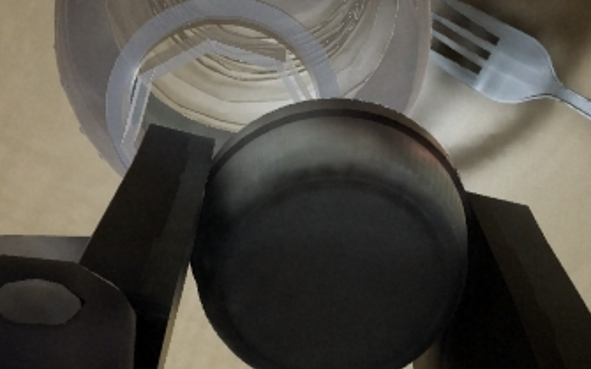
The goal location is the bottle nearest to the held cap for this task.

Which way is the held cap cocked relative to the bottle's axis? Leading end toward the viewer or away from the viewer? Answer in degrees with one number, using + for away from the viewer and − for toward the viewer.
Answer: -1
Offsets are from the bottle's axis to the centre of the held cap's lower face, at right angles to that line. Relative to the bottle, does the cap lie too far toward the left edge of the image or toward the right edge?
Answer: It lies too far toward the right edge.
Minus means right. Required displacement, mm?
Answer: 12.7 mm
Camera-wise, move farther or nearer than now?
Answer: Nearer
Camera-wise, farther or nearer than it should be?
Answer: Farther
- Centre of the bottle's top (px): (220, 137)
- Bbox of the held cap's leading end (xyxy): [190, 97, 466, 343]
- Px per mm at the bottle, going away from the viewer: 7.6
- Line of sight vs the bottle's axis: 21°
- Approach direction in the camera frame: [-0.02, -0.38, 0.92]
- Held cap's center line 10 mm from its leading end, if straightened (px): (333, 275)
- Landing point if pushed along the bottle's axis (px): (321, 170)
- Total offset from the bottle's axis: 13.3 mm
